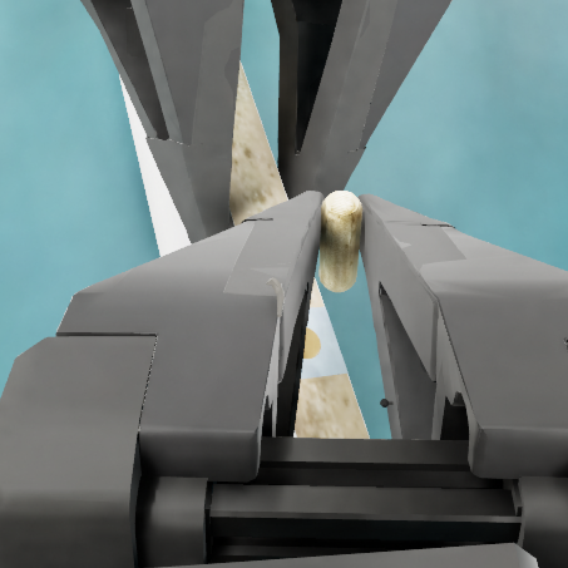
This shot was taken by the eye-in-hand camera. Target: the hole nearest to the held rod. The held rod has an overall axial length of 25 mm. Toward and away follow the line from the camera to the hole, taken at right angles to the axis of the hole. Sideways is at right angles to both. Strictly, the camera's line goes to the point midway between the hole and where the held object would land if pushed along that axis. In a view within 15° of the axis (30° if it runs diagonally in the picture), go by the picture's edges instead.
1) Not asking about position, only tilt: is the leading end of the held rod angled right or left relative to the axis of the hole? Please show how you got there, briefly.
Leading end at [337, 280]
20 mm back along its center line: [341, 218]
If it were straight, that would be at [374, 224]
The difference has a component of 30.9 px left
At about 5.12 px/mm, that's 30.9 / 5.12 = 6.0 mm
Its upper end leans asin(6.0 / 20) = 17° that way, so its leading end points right
Final answer: Right
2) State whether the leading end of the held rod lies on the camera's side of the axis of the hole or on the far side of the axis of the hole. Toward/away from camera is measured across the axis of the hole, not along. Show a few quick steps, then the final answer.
Leading end at [337, 280], hole at [303, 342]
Gap along the axis ≈ 15.0 mm
Pushed straight in, it lands at [313, 316]
Its miss has a component of 26.6 px away from the camera
Scale that way ≈ 3.63 px/mm
Offset = 26.6 / 3.63 = 7.3 mm
Final answer: Far side
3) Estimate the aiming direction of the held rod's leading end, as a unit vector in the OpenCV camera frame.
[-0.01, 0.69, 0.73]
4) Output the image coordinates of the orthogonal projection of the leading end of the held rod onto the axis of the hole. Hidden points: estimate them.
[328, 306]
